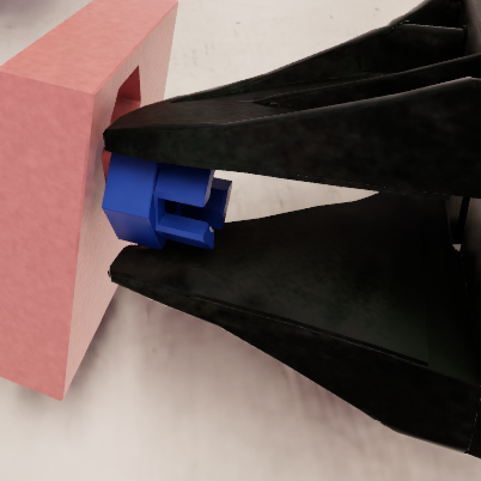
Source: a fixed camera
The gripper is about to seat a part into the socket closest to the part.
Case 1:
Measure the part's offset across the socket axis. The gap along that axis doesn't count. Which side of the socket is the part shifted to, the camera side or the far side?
The camera side, 6.6 mm.
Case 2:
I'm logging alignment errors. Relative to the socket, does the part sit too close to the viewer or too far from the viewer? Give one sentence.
It sits too close to the viewer.
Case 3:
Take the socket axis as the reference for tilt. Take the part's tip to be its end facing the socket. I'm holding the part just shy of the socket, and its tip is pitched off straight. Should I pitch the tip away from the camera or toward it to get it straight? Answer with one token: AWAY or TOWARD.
TOWARD
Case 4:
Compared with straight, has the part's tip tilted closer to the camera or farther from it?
Farther from the camera.
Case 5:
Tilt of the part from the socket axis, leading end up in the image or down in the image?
down
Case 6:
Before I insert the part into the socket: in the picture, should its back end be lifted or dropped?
Dropped
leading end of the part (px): x=129, y=174
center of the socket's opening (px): x=122, y=126
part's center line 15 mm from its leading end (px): x=184, y=185
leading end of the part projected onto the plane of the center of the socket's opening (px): x=106, y=168
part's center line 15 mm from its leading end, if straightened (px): x=185, y=190
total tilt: 11°
